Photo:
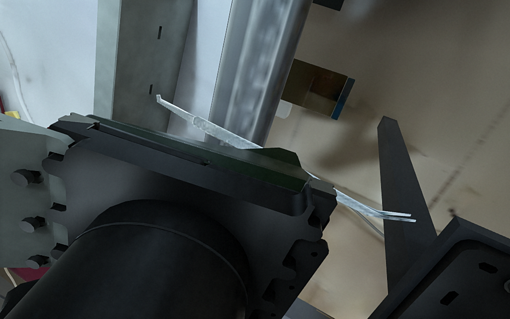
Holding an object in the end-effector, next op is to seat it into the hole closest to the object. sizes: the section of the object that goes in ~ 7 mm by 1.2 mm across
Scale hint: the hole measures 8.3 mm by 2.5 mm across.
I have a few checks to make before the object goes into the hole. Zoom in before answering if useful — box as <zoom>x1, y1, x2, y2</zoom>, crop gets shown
<zoom>130, 40, 230, 140</zoom>
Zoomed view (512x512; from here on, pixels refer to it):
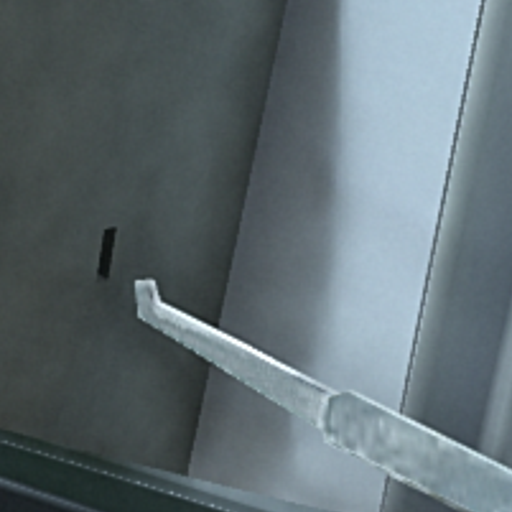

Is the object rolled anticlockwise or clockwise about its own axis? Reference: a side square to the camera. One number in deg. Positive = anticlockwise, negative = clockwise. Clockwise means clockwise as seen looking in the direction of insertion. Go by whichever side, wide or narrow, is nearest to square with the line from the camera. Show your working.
Across its leading end, its midline runs from [132, 312] to [138, 275]
Square to the camera, that would run from [126, 311] to [144, 276]
So it's rolled about 28° anticlockwise
Answer: 28

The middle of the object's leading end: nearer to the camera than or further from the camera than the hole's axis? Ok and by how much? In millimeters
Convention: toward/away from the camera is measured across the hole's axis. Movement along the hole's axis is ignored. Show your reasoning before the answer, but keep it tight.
Leading end at [135, 294], hole at [106, 254]
Gap along the axis ≈ 2.3 mm
Pushed straight in, it lands at [123, 287]
Its miss has a component of 30.4 px further from the camera
Scale that way ≈ 4.35 px/mm
Offset = 30.4 / 4.35 = 7.0 mm
Answer: 7.0 mm further

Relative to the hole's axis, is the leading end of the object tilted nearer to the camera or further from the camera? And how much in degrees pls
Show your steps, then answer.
If it were straight, the object would be seen about 56° from end-on
It's seen about 56° from end-on
Its back end leans 56 - 56 = 0°
Answer: 0°

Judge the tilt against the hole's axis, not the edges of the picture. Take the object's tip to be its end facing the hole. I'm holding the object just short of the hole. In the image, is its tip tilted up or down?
Down
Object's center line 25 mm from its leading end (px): [273, 366]
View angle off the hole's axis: 54°
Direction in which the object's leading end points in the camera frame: [-0.87, -0.46, 0.17]
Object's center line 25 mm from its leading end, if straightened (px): [270, 370]
